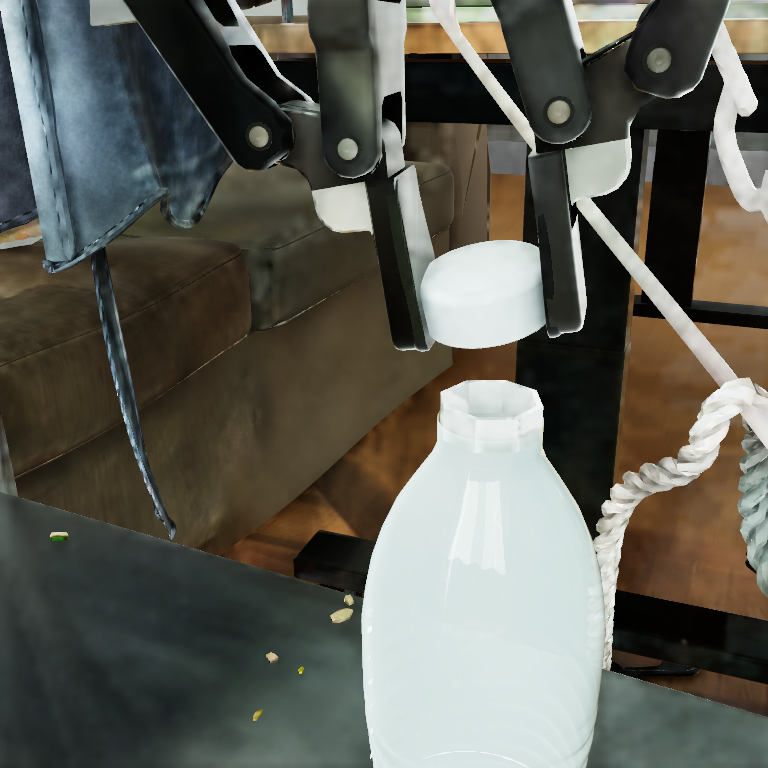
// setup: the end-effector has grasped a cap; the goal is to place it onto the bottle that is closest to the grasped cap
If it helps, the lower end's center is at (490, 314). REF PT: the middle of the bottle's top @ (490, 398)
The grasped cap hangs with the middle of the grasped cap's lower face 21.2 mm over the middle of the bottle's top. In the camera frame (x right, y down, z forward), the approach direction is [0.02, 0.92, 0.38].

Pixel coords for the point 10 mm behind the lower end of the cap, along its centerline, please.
(482, 275)
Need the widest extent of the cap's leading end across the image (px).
133 px
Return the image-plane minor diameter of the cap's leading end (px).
61 px
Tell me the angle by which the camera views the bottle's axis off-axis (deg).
66°
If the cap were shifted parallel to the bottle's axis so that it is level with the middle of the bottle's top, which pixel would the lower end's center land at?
(487, 401)
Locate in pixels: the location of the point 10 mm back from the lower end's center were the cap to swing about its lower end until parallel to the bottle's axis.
(491, 271)
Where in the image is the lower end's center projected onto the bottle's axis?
(493, 312)
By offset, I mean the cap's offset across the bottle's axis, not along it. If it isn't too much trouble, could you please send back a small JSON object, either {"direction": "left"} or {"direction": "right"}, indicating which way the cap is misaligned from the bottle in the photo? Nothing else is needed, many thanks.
{"direction": "left"}
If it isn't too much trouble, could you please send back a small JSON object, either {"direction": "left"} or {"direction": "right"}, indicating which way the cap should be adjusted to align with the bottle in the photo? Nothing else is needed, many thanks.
{"direction": "right"}
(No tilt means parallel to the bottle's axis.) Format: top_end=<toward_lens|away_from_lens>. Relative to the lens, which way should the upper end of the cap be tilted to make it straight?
top_end=away_from_lens
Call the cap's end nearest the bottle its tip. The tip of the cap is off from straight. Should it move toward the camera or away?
toward
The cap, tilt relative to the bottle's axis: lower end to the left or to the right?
right
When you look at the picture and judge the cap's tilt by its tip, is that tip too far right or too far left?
The tip is too far right.
